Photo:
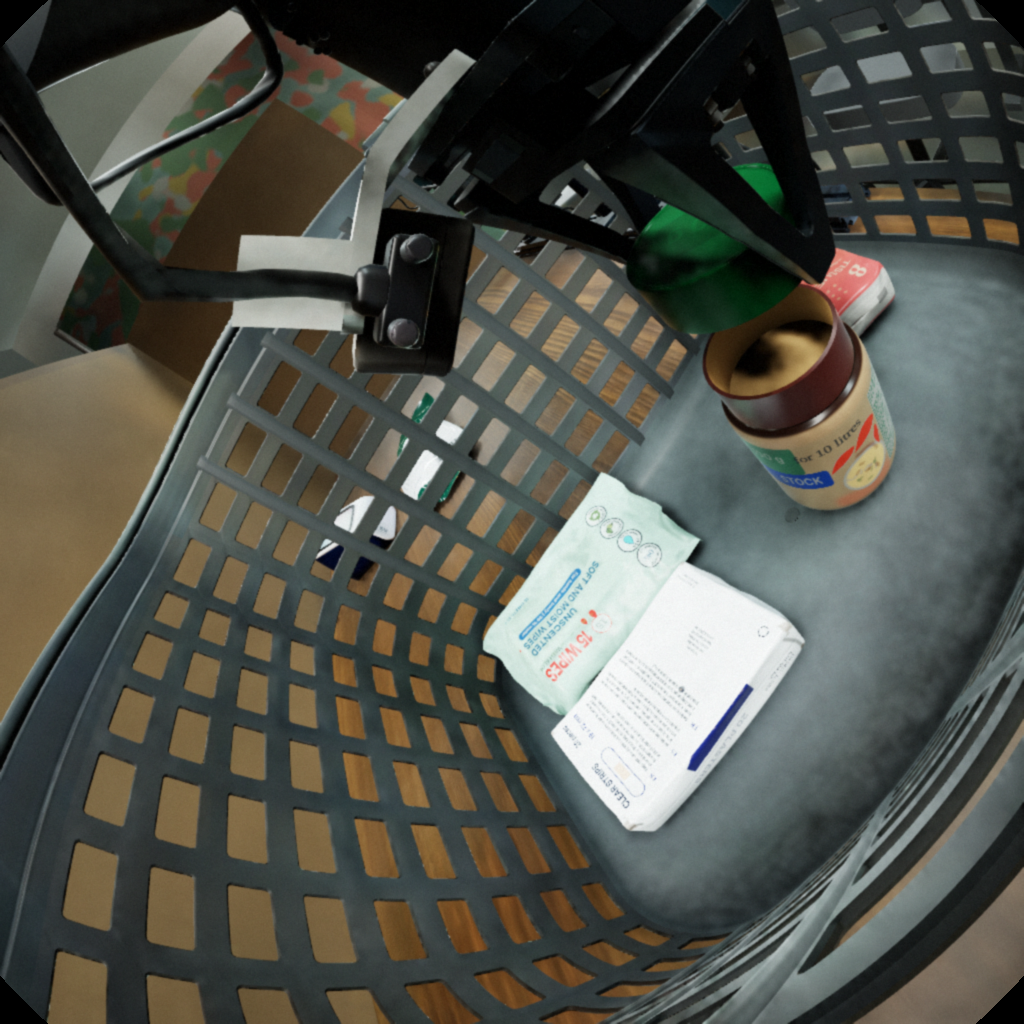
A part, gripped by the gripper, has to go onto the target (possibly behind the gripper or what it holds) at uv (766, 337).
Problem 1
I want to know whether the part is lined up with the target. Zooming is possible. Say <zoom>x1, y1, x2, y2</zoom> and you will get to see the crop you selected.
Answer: <zoom>610, 180, 940, 510</zoom>
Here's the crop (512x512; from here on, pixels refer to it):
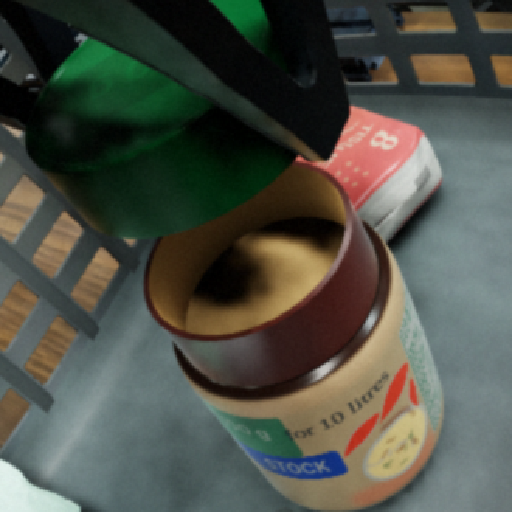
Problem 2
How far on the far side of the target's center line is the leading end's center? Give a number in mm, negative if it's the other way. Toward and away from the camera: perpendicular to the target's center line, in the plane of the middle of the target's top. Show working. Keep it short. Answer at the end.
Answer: Leading end at [193, 130], target at [242, 243]
Gap along the axis ≈ 29.7 mm
Pushed straight on, it lands at [254, 218]
Its miss has a component of 14.5 px to the far side
Scale that way ≈ 2.52 px/mm
Offset = 14.5 / 2.52 = 5.8 mm
Answer: +5.8
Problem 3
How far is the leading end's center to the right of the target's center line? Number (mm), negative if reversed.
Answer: +6.3
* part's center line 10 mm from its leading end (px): [169, 97]
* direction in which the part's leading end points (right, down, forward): [0.74, 0.44, 0.51]
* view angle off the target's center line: 52 degrees
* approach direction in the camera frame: [0.75, 0.44, 0.49]
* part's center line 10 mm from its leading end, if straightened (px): [168, 97]
